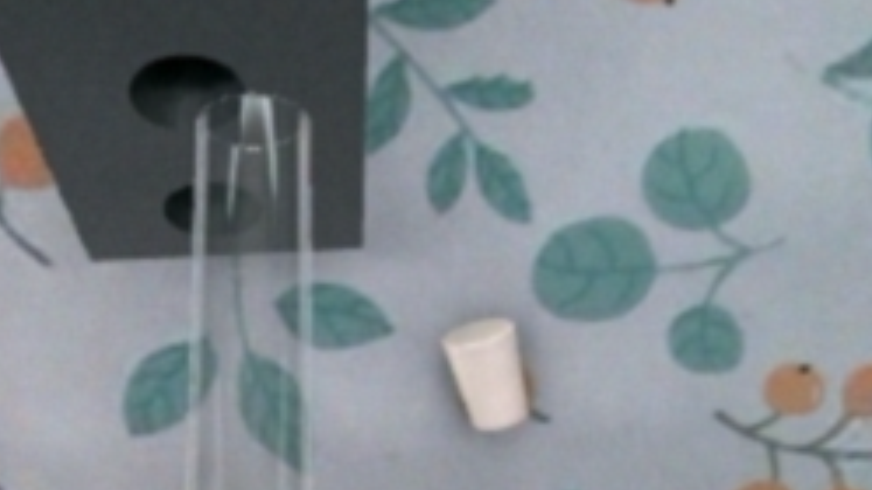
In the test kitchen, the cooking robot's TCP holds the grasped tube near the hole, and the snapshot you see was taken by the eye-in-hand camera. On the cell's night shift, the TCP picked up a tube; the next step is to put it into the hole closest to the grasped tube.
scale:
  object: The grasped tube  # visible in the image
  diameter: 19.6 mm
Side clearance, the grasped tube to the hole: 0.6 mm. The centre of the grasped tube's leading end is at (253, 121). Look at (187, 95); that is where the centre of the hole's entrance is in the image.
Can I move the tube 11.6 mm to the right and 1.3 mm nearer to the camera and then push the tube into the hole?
Not yet. That move goes the wrong way. Swing the tube's rear end 9° nearer to the camera, pivoting on its leading end. Move the tube 11.6 mm to the left and 1.3 mm nearer to the camera. Then guide it straight in.
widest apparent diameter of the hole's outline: 118 px
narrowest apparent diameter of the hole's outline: 76 px
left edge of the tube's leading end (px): (197, 120)
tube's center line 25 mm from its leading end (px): (251, 254)
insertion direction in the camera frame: [0.00, -0.89, 0.46]
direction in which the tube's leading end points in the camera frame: [0.01, -0.95, 0.31]
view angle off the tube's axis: 61°
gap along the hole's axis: 4.5 mm
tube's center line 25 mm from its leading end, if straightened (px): (253, 243)
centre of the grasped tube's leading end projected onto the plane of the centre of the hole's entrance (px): (253, 101)
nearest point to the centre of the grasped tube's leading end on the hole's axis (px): (187, 115)
